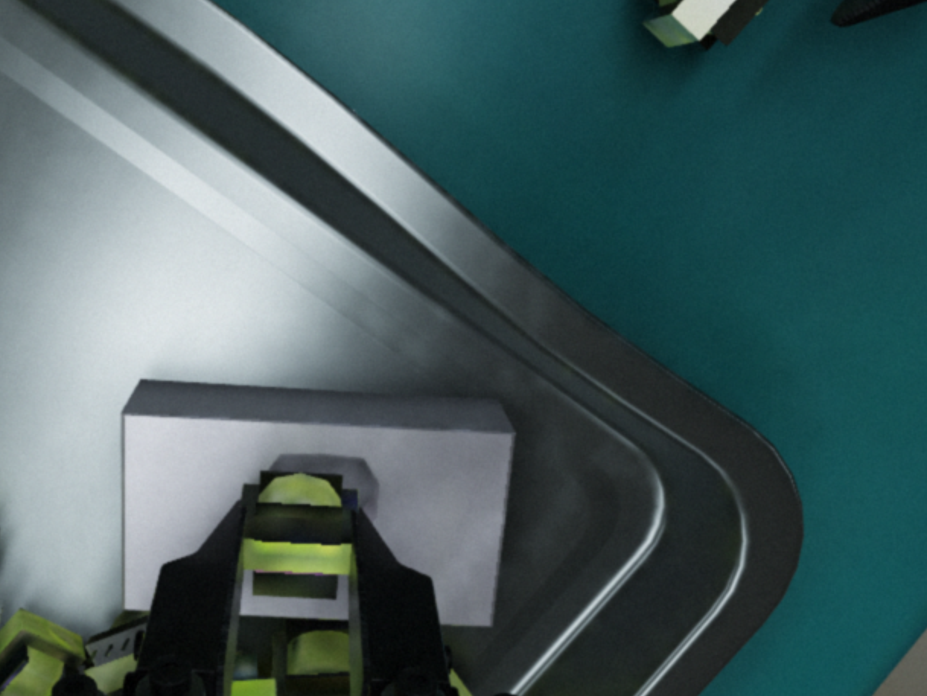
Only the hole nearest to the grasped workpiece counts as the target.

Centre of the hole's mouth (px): [319, 498]
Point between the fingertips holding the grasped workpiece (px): [298, 509]
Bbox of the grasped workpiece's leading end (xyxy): [242, 483, 358, 518]
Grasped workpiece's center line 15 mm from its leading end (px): [297, 545]
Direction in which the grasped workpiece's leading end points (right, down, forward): [0.01, -0.45, 0.89]
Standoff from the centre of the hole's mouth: 2.8 mm
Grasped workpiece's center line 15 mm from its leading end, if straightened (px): [298, 533]
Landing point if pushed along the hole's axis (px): [300, 495]
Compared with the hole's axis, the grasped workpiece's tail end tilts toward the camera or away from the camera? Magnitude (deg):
Away, 10°
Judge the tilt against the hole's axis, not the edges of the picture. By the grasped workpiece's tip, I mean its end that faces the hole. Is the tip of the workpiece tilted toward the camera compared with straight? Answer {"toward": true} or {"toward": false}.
{"toward": true}
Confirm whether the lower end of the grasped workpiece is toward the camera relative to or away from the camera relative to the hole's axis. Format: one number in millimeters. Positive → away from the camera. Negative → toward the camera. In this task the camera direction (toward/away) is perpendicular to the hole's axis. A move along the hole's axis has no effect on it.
-0.5
